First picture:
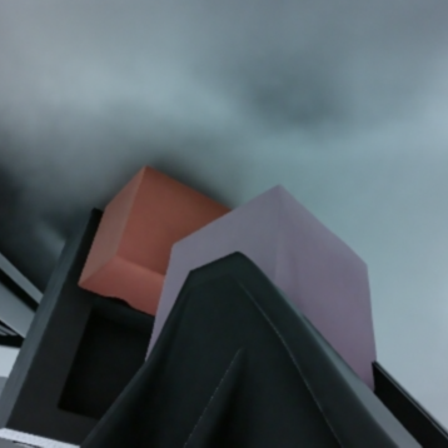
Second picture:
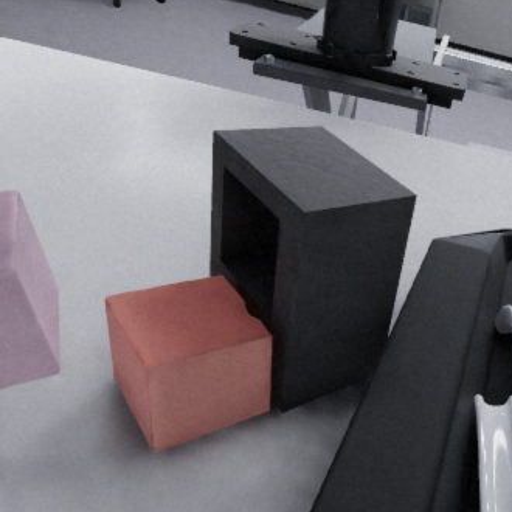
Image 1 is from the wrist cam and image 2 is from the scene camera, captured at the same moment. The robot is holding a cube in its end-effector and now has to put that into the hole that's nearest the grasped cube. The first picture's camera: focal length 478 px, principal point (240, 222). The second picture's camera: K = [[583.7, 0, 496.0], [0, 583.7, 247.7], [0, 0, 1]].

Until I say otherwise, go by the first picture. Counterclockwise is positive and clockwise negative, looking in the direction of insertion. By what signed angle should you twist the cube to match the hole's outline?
+3°
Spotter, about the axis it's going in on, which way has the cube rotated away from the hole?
Clockwise
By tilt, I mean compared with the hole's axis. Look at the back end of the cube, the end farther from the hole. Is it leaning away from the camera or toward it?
Away
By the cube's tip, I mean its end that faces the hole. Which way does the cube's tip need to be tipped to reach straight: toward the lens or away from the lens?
Away from the lens, by 16°.
